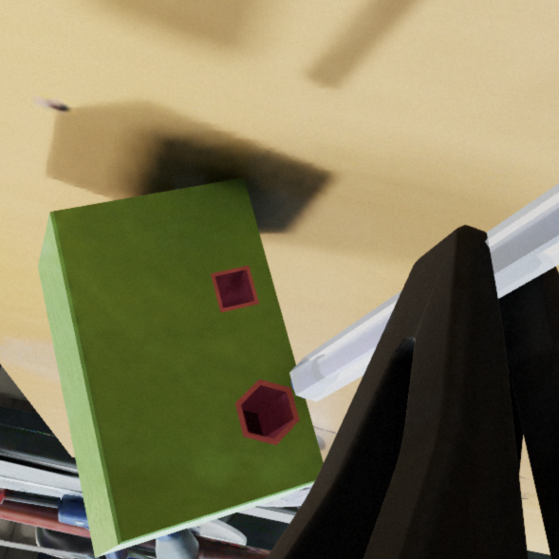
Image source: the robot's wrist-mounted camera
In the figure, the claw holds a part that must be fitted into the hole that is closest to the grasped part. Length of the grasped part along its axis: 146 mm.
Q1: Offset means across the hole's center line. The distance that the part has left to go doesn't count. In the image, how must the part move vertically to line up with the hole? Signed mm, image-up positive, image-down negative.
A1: +1 mm
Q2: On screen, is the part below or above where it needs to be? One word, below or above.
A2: below
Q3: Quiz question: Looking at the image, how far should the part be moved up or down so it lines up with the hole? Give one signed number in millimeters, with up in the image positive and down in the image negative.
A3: +1 mm
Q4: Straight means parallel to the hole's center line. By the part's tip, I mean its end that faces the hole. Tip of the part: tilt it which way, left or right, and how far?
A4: 4.2° to the right
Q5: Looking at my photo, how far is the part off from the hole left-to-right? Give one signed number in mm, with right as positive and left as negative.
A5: -2 mm
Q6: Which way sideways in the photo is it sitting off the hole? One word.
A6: left
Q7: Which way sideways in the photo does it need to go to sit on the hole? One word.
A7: right
